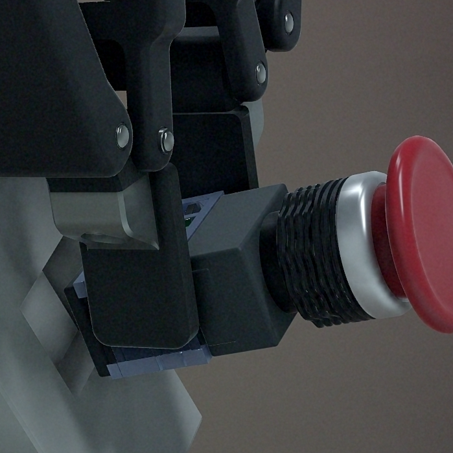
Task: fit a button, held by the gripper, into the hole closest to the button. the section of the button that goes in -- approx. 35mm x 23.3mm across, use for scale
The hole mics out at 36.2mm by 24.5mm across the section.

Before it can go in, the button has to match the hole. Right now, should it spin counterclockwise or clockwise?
counterclockwise

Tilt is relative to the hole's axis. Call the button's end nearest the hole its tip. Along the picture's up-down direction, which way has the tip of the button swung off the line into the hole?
Upward

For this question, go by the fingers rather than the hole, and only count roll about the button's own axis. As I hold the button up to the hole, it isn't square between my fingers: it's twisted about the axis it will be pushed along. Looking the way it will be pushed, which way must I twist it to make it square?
Clockwise

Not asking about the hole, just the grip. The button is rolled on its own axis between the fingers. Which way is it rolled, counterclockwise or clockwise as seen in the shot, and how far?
Counterclockwise, 8°
